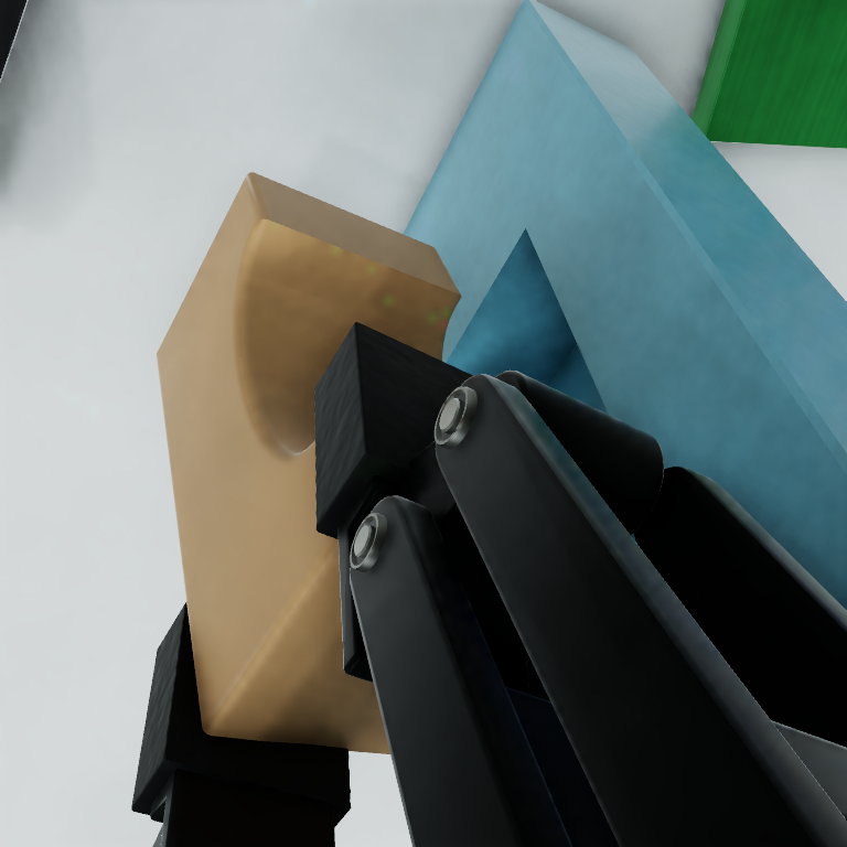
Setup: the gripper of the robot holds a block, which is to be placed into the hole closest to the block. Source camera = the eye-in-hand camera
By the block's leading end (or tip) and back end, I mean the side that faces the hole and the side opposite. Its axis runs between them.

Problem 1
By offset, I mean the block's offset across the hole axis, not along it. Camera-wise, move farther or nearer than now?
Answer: Nearer
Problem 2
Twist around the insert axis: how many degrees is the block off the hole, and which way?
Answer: 2°, counterclockwise
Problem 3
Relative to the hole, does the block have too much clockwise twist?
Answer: No.
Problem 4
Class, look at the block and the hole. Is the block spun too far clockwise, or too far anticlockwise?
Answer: anticlockwise
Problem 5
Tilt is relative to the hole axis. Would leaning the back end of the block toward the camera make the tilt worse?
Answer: Yes
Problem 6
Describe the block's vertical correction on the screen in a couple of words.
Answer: Move it up
